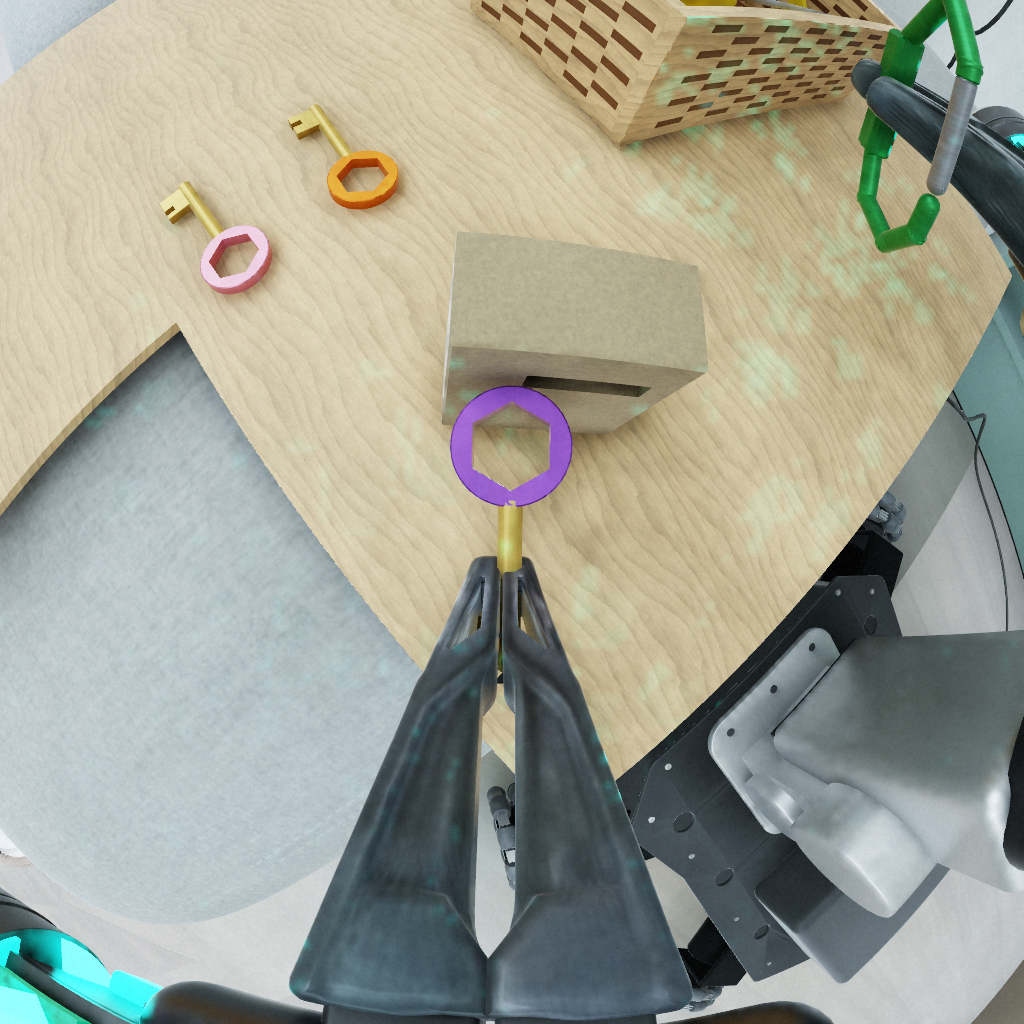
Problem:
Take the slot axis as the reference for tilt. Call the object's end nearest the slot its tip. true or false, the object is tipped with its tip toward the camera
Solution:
true

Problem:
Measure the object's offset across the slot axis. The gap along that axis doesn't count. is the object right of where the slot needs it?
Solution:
no

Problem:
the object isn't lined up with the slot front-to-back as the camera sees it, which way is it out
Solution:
forward, toward the camera

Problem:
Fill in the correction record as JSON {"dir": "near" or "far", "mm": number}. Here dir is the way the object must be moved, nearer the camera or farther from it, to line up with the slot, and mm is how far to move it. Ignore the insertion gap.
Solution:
{"dir": "far", "mm": 4.9}

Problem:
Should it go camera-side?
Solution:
No.
